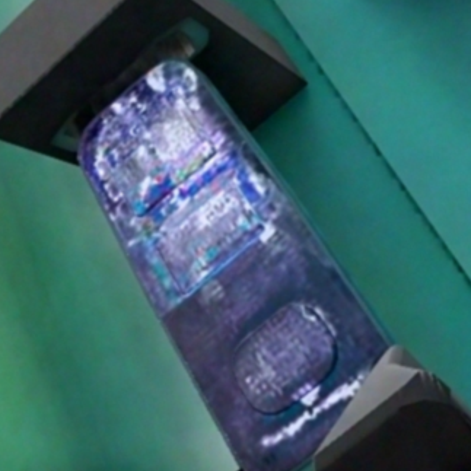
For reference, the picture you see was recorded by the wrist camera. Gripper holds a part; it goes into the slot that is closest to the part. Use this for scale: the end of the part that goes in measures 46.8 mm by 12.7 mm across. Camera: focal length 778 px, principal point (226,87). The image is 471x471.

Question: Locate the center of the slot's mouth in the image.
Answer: (130,88)
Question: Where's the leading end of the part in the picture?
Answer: (129,97)
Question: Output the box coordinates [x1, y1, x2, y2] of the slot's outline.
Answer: [64, 30, 195, 141]
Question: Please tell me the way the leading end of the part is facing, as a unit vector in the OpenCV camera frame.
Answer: [-0.49, -0.67, 0.56]
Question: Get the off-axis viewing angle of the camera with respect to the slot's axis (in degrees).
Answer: 53°
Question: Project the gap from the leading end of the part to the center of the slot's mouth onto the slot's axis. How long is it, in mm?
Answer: 2.7 mm
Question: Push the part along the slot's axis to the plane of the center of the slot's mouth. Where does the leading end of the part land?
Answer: (125,91)
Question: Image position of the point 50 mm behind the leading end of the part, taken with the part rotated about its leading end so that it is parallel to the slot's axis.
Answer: (197,227)
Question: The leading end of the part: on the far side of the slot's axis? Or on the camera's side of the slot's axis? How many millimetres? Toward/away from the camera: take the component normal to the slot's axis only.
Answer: Far side, 0.4 mm
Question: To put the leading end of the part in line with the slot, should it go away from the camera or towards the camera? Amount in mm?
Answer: Towards, 0.4 mm
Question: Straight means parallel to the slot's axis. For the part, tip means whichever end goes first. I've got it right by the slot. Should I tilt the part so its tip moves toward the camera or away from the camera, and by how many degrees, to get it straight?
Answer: Tip toward the camera, 2°
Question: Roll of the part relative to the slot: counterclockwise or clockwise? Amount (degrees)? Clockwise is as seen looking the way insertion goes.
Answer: Clockwise, 5°
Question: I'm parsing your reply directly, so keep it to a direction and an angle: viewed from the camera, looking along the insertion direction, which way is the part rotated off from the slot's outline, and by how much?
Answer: clockwise 5°
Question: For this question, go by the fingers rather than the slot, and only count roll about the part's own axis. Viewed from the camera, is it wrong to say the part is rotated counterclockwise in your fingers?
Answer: Yes
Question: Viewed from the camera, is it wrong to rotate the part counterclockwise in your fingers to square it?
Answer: No
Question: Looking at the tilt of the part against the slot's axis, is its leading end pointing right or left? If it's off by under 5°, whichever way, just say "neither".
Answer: neither
